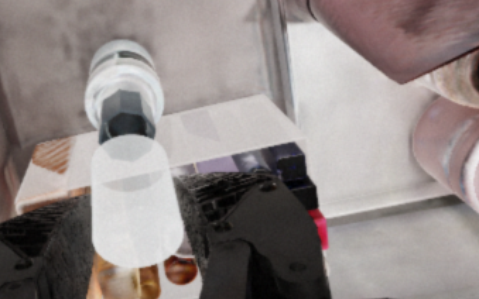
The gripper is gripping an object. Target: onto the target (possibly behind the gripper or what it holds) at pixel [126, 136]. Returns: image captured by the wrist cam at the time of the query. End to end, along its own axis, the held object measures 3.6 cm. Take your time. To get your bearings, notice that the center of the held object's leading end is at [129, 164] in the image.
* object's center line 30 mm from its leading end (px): [136, 225]
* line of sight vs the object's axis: 44°
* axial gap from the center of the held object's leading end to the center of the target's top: 16.6 mm
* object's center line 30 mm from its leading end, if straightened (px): [132, 208]
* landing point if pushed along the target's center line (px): [127, 145]

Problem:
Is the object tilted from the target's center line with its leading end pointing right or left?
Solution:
left

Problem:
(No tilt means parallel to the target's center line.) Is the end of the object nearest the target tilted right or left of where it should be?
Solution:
left

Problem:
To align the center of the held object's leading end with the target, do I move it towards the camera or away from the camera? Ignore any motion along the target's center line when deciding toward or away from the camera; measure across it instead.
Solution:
towards

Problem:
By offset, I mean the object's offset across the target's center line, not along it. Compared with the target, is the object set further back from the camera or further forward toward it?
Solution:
Further back

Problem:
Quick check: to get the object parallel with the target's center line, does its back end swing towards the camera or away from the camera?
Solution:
towards

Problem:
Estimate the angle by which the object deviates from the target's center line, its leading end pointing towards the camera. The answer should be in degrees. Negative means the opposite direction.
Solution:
15
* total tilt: 15°
